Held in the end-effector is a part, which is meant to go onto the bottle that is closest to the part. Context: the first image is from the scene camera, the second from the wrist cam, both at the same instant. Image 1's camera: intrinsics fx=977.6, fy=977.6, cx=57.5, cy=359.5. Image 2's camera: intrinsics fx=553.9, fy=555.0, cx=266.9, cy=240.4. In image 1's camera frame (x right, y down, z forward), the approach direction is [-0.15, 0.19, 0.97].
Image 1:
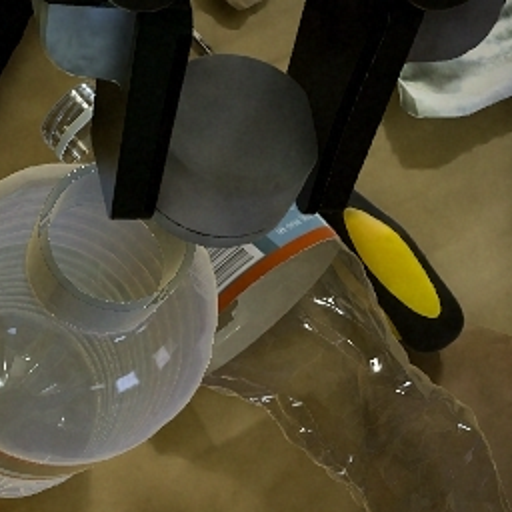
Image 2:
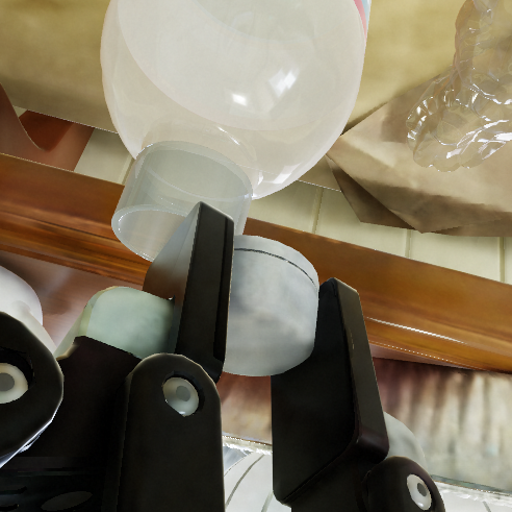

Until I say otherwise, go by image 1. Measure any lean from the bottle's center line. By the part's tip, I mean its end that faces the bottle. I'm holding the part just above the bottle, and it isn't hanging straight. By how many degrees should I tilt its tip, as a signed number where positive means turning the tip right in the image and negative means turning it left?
-3°

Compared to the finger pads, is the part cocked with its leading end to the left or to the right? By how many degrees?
Left, 1°

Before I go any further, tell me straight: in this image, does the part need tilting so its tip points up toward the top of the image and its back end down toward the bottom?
Yes

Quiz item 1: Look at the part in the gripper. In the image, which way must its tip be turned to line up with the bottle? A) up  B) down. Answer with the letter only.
A

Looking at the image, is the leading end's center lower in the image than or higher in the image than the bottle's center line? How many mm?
Higher, 9.0 mm

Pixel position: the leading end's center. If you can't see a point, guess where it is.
[212, 177]

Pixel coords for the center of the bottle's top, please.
[119, 234]

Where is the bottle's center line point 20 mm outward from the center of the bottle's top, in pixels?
[148, 188]

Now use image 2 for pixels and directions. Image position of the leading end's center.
[252, 277]

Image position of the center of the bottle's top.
[173, 243]

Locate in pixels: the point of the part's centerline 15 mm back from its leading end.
[241, 343]

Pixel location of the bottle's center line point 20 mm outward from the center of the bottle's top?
[142, 334]

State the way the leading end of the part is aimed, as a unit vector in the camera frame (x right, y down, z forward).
[0.12, -0.75, 0.65]

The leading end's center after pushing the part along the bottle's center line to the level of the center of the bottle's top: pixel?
[256, 262]

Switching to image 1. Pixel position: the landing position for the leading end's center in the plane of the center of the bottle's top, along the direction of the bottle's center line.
[205, 185]
